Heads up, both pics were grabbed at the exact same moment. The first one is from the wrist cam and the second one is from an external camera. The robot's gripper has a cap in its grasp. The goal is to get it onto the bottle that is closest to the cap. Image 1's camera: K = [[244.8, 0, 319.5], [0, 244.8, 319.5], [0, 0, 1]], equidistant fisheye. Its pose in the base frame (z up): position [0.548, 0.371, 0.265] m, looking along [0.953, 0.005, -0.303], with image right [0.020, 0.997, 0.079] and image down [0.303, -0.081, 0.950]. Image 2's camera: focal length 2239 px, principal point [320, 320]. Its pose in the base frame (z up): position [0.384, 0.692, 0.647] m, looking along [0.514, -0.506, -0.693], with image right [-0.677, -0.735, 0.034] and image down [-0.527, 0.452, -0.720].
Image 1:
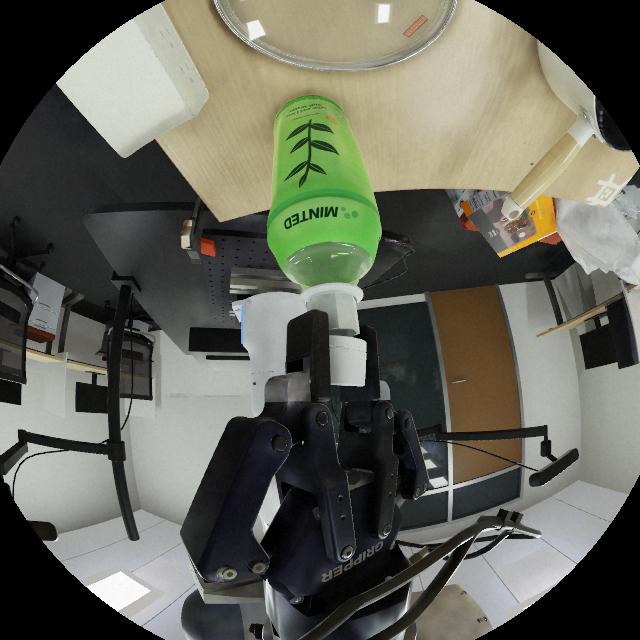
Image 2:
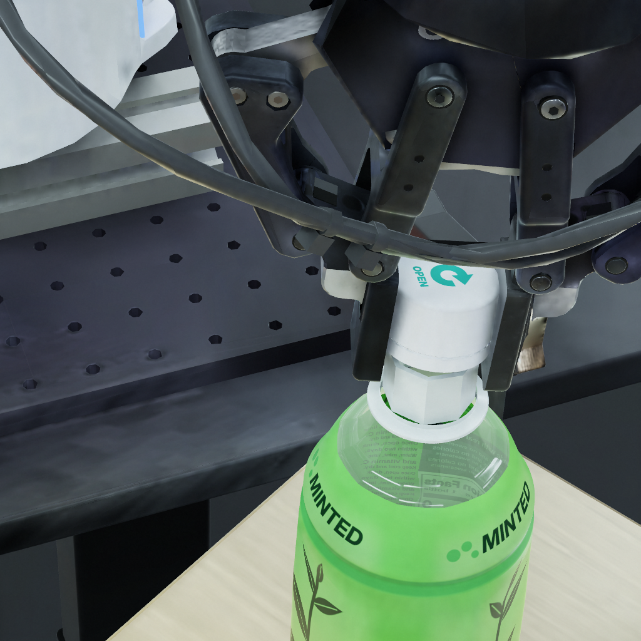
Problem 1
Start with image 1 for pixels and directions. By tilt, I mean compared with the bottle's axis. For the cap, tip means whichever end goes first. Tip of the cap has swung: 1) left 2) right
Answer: 2
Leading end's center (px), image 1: [334, 340]
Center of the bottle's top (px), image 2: [433, 347]
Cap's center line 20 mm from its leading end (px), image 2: [444, 276]
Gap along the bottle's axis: 0.3 cm
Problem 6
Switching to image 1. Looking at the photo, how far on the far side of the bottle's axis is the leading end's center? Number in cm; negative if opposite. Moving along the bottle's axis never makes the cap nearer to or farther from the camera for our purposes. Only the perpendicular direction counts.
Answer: 0.0
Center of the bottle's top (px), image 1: [334, 334]
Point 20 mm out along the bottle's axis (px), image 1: [338, 376]
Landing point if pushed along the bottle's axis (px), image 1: [334, 335]
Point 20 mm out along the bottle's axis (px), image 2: [438, 291]
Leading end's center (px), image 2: [434, 339]
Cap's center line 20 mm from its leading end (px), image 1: [332, 383]
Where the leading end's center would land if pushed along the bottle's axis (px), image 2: [433, 347]
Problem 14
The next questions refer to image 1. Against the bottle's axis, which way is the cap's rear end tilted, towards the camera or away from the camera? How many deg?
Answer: Away, 2°
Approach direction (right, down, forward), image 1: [-0.08, -0.95, 0.30]
